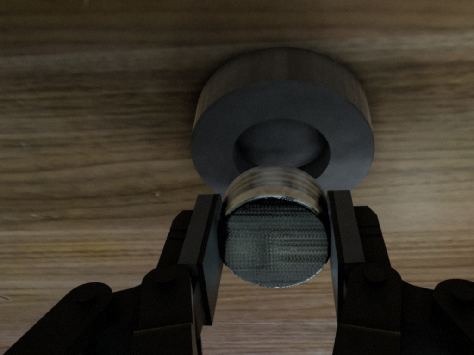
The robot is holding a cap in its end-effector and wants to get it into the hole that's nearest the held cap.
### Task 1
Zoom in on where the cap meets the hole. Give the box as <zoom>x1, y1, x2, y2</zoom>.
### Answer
<zoom>150, 50, 410, 310</zoom>
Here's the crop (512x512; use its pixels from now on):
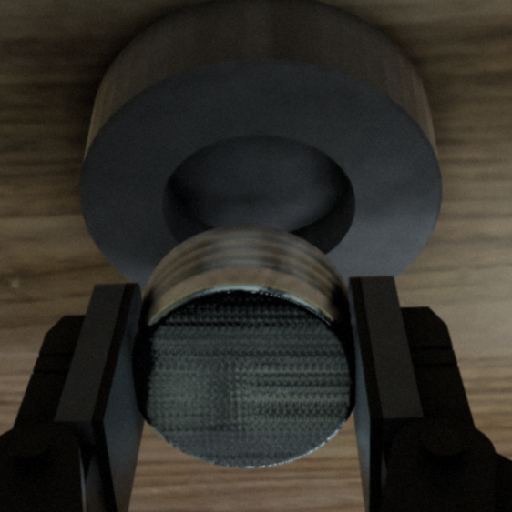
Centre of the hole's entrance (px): [258, 209]
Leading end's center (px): [246, 316]
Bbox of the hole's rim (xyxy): [162, 134, 355, 273]
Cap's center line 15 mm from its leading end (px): [244, 370]
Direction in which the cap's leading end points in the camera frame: [0.09, -0.50, 0.86]
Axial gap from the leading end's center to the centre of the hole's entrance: 3.12 cm
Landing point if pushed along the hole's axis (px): [248, 189]
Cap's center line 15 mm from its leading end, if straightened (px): [245, 389]
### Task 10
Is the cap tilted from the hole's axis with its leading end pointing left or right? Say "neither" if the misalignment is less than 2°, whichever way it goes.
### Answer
neither
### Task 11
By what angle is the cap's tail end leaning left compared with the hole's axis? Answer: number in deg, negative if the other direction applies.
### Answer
1
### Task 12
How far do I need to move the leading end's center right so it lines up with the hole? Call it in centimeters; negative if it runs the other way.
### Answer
0.18
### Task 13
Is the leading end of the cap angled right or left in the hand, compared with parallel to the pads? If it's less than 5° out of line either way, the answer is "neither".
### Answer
neither
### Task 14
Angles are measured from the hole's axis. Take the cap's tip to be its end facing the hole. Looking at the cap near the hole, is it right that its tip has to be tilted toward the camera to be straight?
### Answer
Yes
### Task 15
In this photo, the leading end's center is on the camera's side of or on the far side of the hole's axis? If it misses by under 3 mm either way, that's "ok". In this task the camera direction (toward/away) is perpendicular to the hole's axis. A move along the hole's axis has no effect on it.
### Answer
Camera's side
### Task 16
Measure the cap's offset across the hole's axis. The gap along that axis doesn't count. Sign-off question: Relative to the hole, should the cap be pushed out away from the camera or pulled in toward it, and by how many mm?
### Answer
Out away from the camera, 5.0 mm
